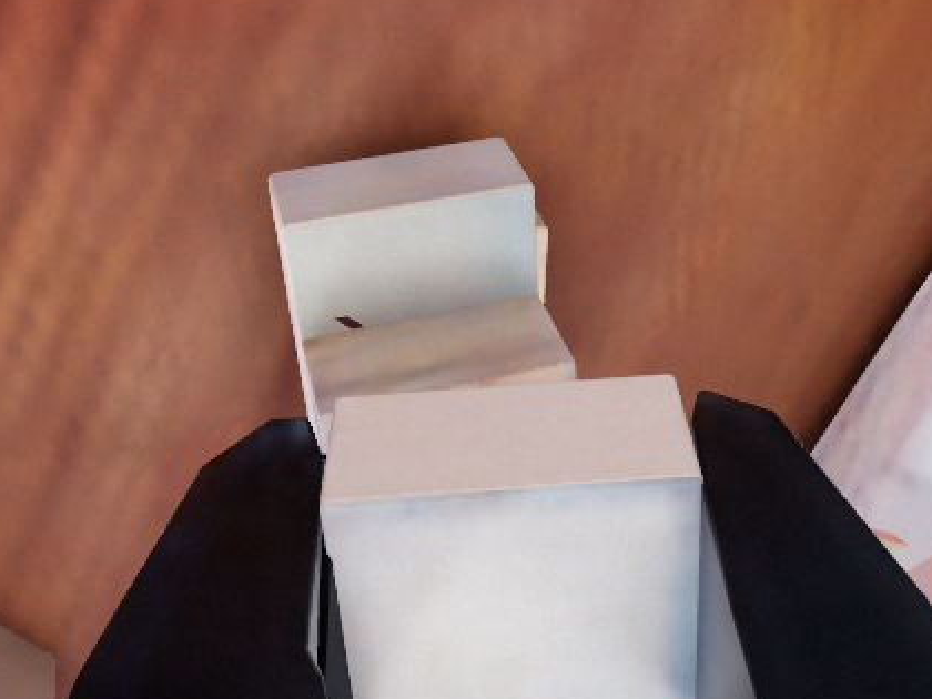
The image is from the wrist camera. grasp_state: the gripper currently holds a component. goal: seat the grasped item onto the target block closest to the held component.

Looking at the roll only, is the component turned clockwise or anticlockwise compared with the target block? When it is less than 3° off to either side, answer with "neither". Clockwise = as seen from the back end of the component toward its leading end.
neither

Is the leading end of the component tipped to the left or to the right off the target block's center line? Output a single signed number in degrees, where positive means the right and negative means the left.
+12

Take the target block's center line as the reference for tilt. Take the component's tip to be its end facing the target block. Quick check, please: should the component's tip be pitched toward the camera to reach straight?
Yes

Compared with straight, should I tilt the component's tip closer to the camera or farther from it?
Closer to the camera.

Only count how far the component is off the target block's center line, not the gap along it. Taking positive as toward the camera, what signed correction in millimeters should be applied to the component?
-18.2 mm

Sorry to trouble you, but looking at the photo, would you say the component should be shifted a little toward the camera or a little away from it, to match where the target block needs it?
away

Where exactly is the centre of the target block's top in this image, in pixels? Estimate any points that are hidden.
(460, 482)

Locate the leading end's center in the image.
(513, 512)

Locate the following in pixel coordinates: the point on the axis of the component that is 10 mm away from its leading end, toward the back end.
(518, 584)

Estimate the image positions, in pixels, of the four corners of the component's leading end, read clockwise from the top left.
(333, 395), (674, 371), (672, 615), (369, 637)

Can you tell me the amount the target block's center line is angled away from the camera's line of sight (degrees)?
42

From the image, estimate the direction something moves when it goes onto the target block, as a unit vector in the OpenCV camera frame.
[-0.27, -0.52, 0.81]

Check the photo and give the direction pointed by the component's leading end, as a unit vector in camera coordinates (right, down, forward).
[-0.05, -0.50, 0.87]

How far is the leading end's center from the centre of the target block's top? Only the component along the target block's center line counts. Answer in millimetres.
27.1 mm

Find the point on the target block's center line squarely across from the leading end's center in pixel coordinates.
(520, 647)

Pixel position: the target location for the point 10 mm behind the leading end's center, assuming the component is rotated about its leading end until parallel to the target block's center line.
(543, 584)

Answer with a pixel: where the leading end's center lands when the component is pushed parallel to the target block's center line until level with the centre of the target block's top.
(449, 356)
